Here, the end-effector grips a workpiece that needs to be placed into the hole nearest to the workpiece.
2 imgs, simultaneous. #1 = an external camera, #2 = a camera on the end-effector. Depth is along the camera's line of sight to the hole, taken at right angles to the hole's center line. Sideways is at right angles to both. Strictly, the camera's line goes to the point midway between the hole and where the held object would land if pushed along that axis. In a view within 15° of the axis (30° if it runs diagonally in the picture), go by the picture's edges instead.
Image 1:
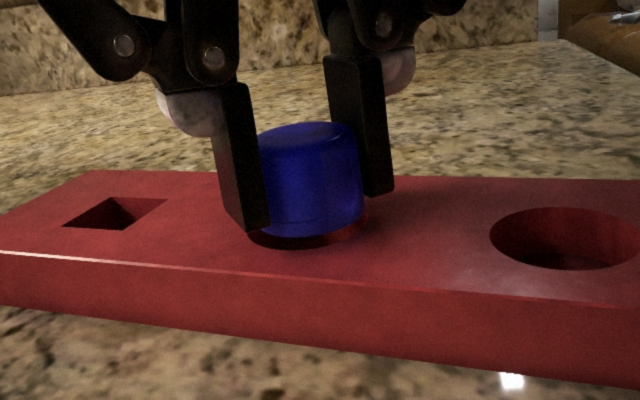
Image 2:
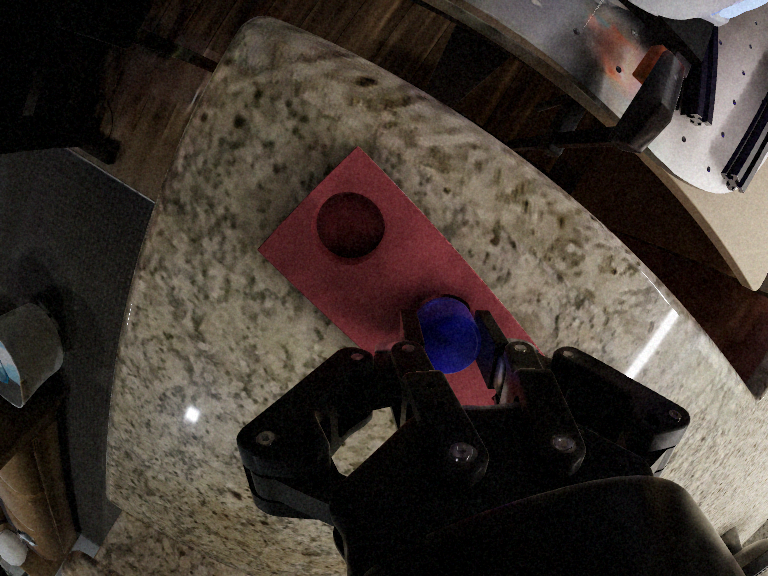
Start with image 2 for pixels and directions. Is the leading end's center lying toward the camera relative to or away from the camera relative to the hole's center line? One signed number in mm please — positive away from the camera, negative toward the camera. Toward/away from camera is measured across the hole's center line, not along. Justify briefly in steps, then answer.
Image 2: leading end at (442, 325), hole at (442, 326)
Image 1: leading end at (310, 213), hole at (307, 222)
Let g be the gap along the axis, d the offset away from image 2's camera, and s the offset to the right in image 2
s ≈ -0.1 mm
In image 2 it looks -0.3 mm out along the axis: 0.44 g + 0.9 d = -0.3
In image 1 it looks 2.2 mm out along the axis: 0.92 g + 0.3 d - 0.27 s = 2.2
Solving: g = 2.9 mm, d = -1.8 mm
Answer: -1.8
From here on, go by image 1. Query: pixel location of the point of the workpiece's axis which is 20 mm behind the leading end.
(300, 145)
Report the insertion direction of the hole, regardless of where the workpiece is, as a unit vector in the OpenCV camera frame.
[0.12, 0.92, 0.37]
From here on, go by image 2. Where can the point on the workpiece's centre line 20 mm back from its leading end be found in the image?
(448, 344)
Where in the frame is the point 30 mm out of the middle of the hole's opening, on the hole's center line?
(452, 355)
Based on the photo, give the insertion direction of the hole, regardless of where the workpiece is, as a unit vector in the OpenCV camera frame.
[0.01, -0.32, 0.95]
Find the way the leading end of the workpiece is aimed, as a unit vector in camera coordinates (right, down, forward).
[-0.01, -0.33, 0.94]
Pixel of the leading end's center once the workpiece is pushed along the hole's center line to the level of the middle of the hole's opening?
(441, 323)
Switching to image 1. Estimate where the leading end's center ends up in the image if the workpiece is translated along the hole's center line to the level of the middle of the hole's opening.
(311, 223)
